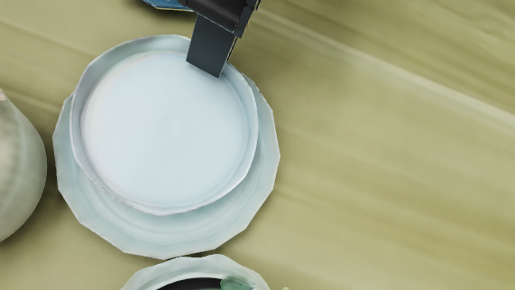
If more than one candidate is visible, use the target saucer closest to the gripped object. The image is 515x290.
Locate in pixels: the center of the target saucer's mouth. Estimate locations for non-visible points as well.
[172, 146]
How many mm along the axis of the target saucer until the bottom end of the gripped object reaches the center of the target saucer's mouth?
Can't tell exactly when looking along the axis: roughly 0 to 12 mm. A look from the side would help.
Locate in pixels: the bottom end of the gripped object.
[168, 128]
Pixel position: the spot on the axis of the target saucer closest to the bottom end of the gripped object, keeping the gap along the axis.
[172, 146]
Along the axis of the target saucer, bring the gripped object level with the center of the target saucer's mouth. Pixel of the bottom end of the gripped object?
[168, 128]
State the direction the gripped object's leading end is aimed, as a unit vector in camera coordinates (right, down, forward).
[-0.26, 0.15, 0.95]
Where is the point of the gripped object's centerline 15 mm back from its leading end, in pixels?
[168, 122]
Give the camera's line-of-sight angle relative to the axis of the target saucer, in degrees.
11°
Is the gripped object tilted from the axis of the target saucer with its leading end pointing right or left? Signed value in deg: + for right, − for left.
-1
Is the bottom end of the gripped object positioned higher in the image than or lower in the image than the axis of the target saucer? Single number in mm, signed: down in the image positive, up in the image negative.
-12
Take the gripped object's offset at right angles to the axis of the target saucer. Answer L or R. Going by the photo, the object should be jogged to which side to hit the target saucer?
R
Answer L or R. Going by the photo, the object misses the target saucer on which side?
L
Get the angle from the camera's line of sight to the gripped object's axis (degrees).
13°
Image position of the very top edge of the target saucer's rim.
[177, 44]
